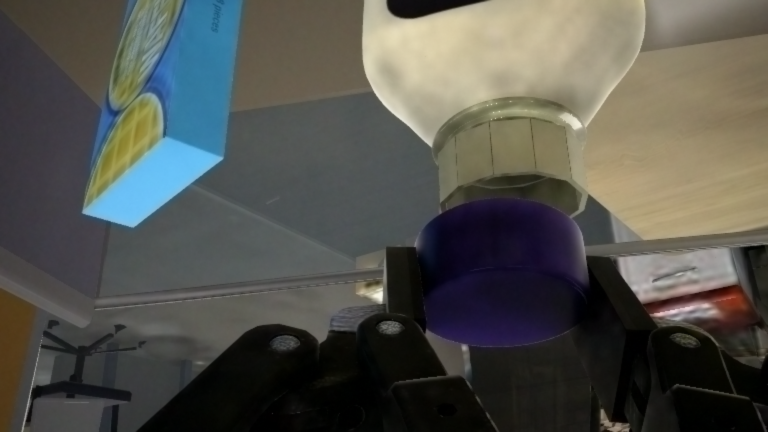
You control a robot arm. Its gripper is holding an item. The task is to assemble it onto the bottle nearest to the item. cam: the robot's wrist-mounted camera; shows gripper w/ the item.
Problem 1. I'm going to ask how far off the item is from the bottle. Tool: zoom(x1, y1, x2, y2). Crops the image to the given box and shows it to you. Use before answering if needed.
zoom(320, 100, 630, 410)
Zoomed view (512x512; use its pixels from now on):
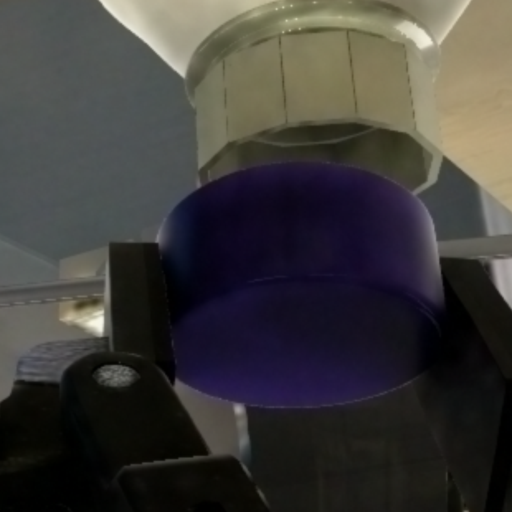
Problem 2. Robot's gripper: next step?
Tilt the item's rear end 8 deg away from the viewer, pivoting on its leading end. Shift the item 0.005 m to the right. Then guide it straight on.
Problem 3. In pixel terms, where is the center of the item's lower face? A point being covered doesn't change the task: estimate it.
(290, 241)
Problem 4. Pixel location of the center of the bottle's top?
(319, 177)
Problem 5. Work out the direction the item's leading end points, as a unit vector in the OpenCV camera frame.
[0.02, -0.83, 0.56]
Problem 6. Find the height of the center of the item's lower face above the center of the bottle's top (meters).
0.010 m
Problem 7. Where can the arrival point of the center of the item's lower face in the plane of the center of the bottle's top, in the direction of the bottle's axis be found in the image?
(285, 178)
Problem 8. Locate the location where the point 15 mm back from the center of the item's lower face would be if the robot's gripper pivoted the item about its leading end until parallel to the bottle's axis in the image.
(298, 340)
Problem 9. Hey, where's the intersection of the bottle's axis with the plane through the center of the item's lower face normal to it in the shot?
(325, 240)
